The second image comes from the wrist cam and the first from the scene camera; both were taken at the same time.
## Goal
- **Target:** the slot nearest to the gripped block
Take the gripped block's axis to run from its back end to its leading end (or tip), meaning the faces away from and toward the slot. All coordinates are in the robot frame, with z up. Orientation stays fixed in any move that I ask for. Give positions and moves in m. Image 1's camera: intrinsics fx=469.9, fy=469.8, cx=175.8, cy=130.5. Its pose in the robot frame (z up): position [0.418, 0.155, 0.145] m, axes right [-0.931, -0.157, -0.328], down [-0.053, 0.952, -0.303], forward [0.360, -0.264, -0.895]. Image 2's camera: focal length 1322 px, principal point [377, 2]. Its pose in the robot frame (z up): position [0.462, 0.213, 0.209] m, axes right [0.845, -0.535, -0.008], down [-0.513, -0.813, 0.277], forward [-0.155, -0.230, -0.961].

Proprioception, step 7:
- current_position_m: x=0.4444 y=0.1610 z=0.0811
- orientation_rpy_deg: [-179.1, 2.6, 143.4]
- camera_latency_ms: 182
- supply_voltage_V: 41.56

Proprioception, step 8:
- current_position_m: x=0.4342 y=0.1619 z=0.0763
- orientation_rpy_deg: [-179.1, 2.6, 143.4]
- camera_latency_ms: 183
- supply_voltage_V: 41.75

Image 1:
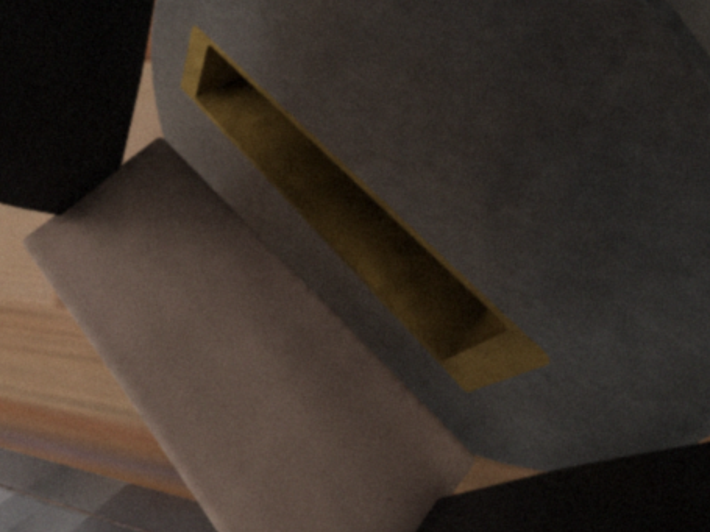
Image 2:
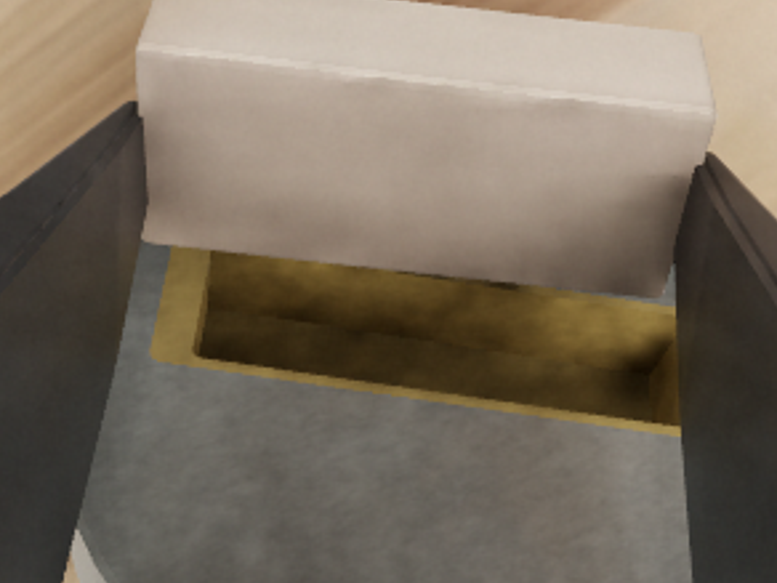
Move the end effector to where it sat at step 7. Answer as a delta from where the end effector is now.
x=0.0102 y=-0.0009 z=0.0048
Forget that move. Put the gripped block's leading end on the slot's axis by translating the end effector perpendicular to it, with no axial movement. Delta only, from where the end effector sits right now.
x=0.0034 y=-0.0078 z=0.0053
